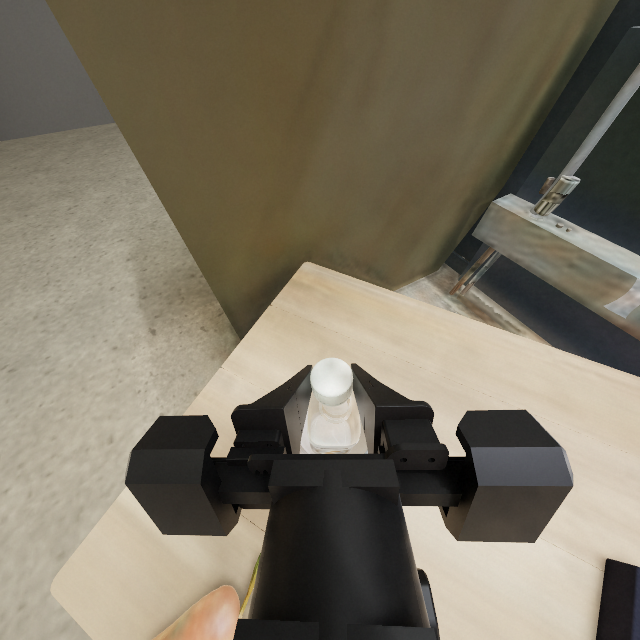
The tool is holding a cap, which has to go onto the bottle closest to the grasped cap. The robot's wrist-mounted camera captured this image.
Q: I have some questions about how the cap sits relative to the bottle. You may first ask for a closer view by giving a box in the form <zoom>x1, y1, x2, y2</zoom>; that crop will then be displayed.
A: <zoom>270, 350, 370, 450</zoom>
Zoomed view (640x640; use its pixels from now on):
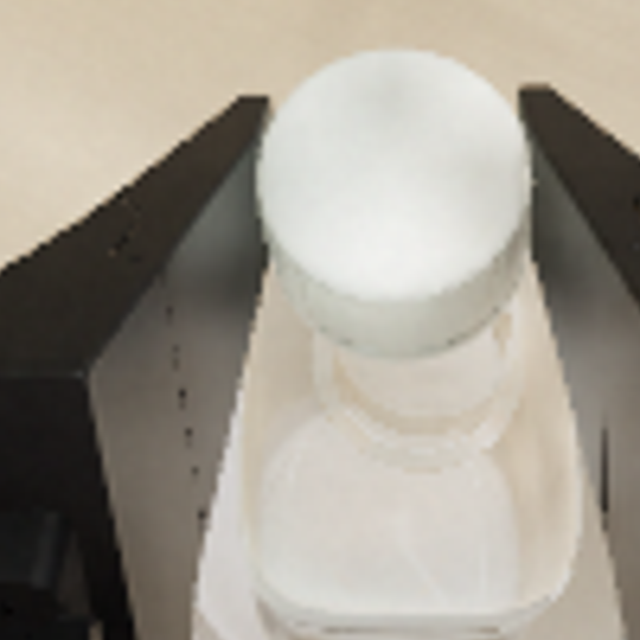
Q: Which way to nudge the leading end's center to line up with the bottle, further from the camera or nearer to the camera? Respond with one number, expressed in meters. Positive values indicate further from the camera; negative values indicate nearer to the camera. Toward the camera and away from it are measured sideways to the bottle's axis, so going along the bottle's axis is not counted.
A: -0.006
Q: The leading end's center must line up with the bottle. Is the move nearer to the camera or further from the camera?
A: Nearer
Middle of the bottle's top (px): (424, 317)
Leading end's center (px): (399, 234)
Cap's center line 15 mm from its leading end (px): (394, 180)
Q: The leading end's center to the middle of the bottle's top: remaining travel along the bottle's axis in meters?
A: Hard to tell from this far: about 0.007 to 0.029 m. A closer look would help.
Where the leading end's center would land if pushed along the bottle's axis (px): (395, 266)
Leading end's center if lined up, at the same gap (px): (430, 287)
